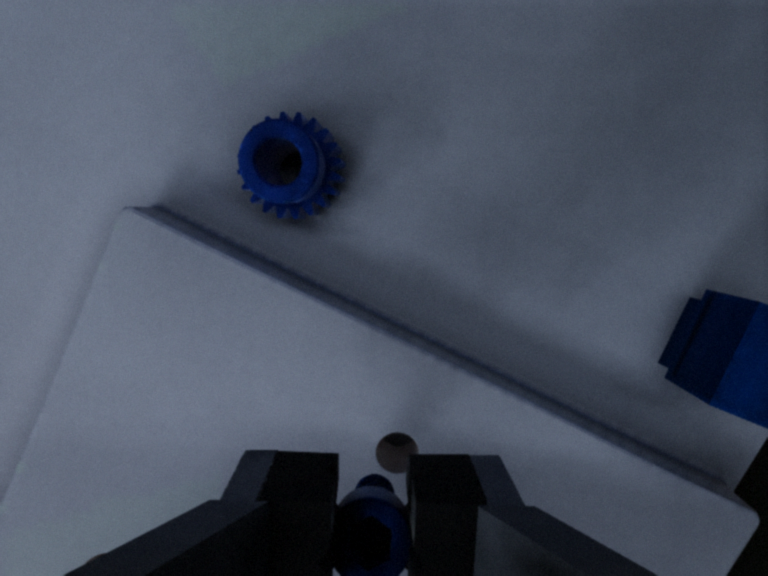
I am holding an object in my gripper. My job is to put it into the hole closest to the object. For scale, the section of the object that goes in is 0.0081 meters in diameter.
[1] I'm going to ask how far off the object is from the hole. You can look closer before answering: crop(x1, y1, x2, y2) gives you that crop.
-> crop(290, 336, 530, 576)
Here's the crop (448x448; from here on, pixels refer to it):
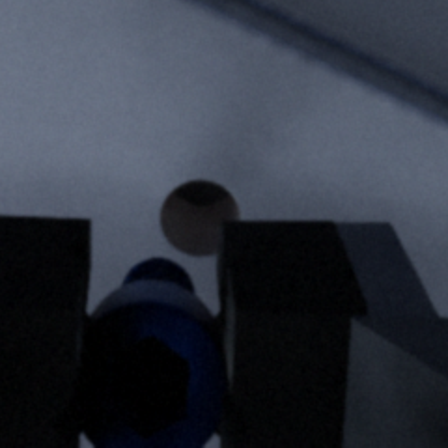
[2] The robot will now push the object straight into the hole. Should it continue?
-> Not yet. Swing the object's back end 15 degrees away from the camera, pivoting on its leading end. Shift the object 4.0 mm right and 3.9 mm toward the camera. Then push it straight in.
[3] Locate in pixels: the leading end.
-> [158, 295]
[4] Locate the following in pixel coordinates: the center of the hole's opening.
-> [200, 218]
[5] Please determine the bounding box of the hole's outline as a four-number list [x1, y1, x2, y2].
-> [161, 181, 239, 255]
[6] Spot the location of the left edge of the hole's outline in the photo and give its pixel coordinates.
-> [161, 215]
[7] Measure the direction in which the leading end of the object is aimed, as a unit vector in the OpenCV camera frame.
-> [0.01, 0.13, 0.99]
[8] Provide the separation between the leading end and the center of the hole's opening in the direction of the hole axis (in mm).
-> 11.1 mm
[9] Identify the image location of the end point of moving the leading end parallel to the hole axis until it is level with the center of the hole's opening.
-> [163, 247]
